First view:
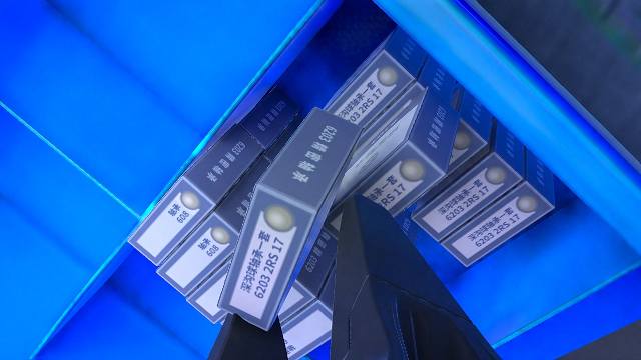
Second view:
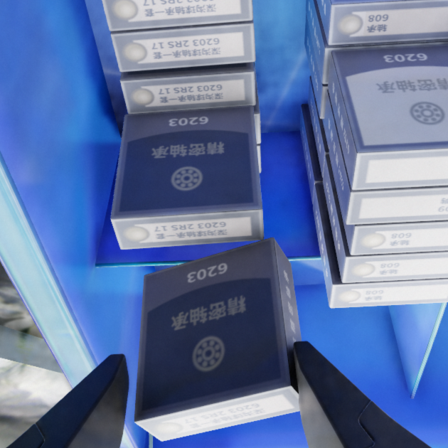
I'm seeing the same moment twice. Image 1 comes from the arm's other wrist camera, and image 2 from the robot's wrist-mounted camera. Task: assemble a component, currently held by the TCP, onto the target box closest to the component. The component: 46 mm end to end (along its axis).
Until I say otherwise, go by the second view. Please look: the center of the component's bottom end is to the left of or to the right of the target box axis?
Right
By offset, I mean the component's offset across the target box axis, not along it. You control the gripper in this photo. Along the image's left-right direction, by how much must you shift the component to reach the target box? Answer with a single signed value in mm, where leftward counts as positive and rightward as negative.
+5.0 mm
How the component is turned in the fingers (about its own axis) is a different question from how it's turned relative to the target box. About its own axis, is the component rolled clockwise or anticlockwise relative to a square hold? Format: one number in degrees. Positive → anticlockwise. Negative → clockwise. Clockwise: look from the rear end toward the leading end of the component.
+20
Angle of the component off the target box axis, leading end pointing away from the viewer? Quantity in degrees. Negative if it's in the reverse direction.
+1
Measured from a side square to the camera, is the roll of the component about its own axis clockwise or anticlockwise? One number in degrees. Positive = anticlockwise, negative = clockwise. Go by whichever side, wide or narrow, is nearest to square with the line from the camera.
+23
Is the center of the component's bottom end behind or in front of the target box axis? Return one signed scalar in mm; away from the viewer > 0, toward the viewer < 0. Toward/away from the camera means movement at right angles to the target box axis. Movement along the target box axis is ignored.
-1.9
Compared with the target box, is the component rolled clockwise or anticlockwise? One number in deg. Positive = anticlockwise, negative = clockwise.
+20
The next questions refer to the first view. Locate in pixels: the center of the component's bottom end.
(316, 175)
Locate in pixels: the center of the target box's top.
(358, 104)
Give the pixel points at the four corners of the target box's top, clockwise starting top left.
(383, 47), (416, 79), (337, 155), (306, 128)
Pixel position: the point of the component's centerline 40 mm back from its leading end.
(270, 251)
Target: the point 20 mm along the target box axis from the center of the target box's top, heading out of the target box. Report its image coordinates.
(345, 126)
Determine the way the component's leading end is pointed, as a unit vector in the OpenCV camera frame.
[0.29, -0.50, 0.82]
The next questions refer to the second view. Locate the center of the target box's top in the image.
(201, 164)
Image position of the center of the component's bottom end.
(217, 268)
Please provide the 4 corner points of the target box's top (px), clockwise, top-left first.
(138, 153), (261, 145), (262, 174), (145, 182)
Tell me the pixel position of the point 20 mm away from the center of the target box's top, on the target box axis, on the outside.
(201, 205)
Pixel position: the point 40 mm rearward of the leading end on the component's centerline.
(221, 395)
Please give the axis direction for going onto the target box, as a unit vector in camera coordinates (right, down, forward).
[-0.03, -0.68, 0.74]
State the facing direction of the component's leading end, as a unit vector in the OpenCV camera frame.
[-0.04, -0.66, 0.75]
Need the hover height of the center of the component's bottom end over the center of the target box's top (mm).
47.0 mm
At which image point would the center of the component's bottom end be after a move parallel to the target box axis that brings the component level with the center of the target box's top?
(214, 160)
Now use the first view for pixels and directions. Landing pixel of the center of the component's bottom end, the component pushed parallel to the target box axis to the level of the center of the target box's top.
(353, 116)
